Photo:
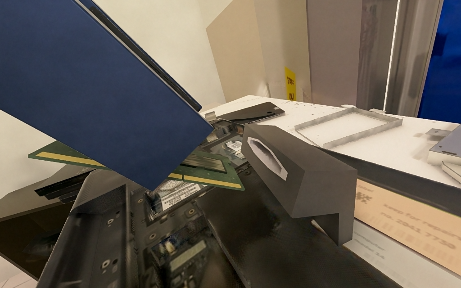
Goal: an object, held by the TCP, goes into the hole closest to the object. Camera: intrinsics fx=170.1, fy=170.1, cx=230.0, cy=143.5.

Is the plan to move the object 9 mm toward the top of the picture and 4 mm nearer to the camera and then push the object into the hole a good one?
No. Tilt the object's rear end 11.4° toward the bottom of the picture and 4.8° further from the camera, pivoting on its leading end. Then make that move, and guide it straight in.
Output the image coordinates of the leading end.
x=234, y=171
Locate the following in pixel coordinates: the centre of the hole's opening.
x=263, y=152
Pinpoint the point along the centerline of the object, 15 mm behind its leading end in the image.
x=204, y=165
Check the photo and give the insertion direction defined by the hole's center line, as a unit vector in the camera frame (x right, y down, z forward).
[0.96, 0.02, 0.29]
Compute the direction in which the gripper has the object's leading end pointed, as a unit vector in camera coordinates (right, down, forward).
[0.91, 0.23, 0.34]
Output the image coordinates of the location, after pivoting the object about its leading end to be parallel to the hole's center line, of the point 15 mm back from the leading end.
x=202, y=172
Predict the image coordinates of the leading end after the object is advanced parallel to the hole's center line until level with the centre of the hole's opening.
x=259, y=170
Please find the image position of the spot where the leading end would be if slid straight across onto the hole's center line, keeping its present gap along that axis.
x=237, y=152
